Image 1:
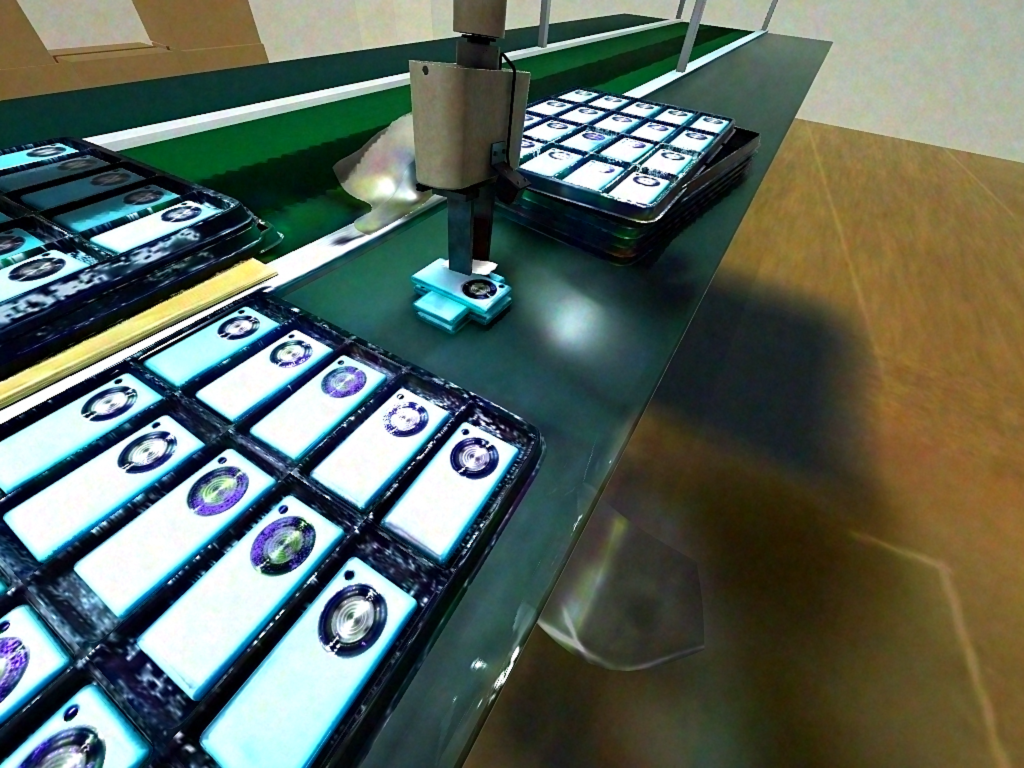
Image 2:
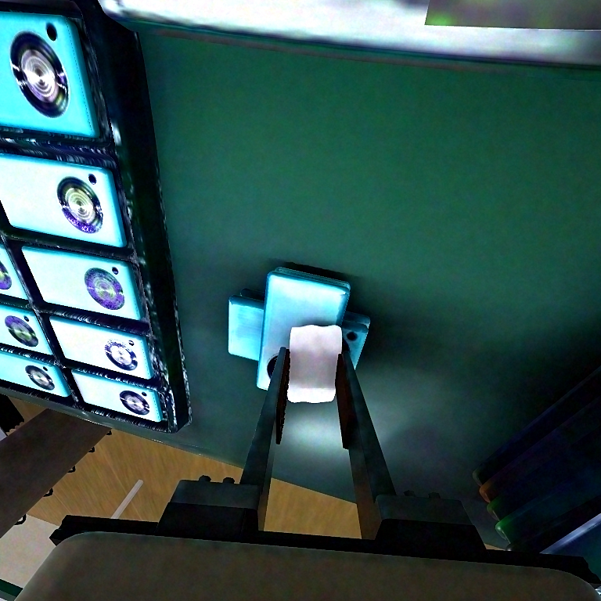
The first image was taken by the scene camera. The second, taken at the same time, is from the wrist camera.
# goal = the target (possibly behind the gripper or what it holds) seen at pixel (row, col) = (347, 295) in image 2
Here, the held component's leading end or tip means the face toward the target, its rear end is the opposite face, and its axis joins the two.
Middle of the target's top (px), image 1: (461, 281)
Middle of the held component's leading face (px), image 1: (469, 266)
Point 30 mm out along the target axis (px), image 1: (460, 257)
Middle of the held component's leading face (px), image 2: (314, 364)
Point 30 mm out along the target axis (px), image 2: (285, 376)
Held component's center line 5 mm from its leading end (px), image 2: (314, 368)
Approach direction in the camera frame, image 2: [0.19, -0.41, 0.89]
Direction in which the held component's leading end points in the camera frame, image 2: [0.03, -0.31, 0.95]
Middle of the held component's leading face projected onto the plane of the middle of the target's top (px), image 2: (316, 354)
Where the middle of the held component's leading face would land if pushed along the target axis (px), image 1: (470, 275)

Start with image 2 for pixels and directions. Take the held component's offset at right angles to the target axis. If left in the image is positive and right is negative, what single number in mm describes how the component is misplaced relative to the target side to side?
-15.7 mm

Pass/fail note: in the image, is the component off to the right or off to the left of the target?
Off to the right

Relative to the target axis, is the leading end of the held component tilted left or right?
Left

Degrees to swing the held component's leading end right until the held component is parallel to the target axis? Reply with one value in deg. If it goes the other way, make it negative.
7

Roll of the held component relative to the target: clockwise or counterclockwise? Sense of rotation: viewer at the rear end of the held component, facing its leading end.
Counterclockwise

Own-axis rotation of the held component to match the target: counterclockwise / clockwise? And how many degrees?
Clockwise, 6°

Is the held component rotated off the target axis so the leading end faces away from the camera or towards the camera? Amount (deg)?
Away, 8°

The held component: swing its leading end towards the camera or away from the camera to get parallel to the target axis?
Towards

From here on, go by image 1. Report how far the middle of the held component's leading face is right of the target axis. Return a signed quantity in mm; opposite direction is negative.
10.5

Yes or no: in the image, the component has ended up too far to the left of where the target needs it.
No
